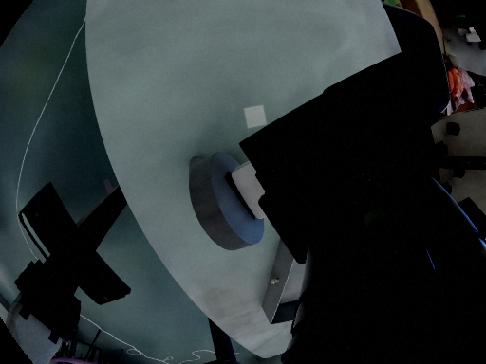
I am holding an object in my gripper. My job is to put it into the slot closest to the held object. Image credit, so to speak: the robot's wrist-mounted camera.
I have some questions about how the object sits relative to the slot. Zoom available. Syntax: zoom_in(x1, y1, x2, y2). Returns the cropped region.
zoom_in(190, 150, 290, 250)
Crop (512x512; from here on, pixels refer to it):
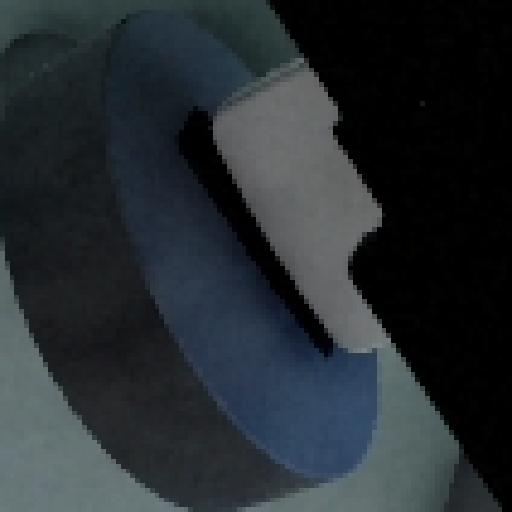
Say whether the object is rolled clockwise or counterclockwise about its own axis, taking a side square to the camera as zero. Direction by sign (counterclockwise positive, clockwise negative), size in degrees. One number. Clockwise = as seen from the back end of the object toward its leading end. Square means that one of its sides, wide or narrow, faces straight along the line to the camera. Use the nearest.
17
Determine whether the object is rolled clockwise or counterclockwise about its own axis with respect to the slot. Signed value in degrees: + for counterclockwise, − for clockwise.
-9
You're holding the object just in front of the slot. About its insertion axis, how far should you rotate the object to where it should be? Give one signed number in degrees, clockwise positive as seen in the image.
-9°
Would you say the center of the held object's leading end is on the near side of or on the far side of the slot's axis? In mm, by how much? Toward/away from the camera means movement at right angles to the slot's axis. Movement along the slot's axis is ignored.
Hard to tell from this view: somewhere between 11.0 mm to the near side and 1.0 mm to the far side. A closer look or another angle would help.
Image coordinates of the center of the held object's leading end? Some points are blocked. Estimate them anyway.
(279, 229)
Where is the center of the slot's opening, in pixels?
(263, 234)
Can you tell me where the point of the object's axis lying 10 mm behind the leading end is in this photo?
(322, 209)
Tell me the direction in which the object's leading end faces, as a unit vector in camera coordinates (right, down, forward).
[-0.84, 0.41, 0.36]
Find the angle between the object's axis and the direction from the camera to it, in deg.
68
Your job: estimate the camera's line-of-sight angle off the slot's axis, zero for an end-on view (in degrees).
68
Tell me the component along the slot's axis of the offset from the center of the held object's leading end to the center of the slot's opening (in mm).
4.3
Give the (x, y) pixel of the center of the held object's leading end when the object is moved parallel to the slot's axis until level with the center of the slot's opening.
(261, 237)
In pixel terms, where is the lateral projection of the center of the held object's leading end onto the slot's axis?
(281, 226)
